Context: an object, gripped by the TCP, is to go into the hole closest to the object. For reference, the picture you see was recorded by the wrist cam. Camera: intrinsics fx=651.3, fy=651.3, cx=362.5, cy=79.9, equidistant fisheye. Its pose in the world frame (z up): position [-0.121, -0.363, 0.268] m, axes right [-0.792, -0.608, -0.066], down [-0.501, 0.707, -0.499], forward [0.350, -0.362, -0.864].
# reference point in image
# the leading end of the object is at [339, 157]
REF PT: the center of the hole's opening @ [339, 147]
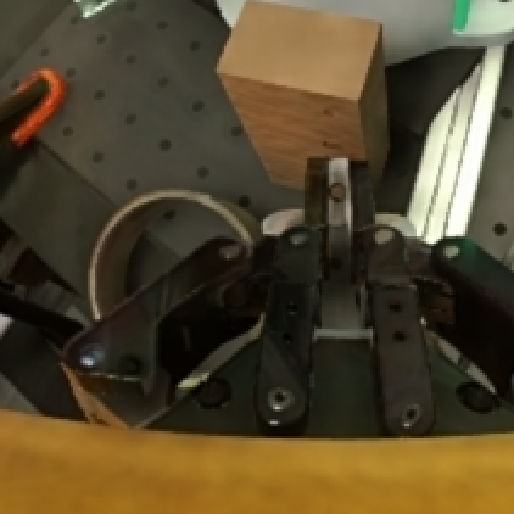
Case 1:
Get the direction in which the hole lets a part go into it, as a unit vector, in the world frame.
[0.39, -0.92, 0.00]

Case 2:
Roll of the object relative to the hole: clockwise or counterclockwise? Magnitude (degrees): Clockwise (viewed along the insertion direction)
Hard to tell from this view: somewhere between 29.0° clockwise and 10.0° counterclockwise. I'd look again from closer, or from another side.

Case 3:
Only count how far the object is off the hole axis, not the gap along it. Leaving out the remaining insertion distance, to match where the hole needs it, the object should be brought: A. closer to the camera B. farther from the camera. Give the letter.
B

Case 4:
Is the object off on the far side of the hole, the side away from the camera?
No

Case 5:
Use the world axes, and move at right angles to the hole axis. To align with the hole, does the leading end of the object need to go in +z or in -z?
-z

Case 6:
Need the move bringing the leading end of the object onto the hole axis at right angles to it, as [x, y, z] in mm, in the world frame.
[2.7, 1.1, -8.4]

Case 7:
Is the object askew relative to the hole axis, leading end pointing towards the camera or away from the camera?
towards

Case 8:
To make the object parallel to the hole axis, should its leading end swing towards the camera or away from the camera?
away

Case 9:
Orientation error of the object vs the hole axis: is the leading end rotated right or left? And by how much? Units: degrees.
left, 14.3°

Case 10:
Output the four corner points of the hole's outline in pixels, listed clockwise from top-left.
[322, 140], [354, 147], [355, 153], [324, 146]

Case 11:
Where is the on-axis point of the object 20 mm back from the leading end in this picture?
[337, 216]

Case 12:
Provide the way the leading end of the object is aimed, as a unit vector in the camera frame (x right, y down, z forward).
[0.03, -0.98, 0.22]

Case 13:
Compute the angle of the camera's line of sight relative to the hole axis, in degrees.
68.2°

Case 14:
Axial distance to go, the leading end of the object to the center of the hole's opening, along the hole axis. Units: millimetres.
7 mm

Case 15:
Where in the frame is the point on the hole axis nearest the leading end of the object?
[333, 165]

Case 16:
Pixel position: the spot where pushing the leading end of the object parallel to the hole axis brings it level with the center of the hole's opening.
[344, 139]

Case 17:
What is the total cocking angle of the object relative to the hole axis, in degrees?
20.7°
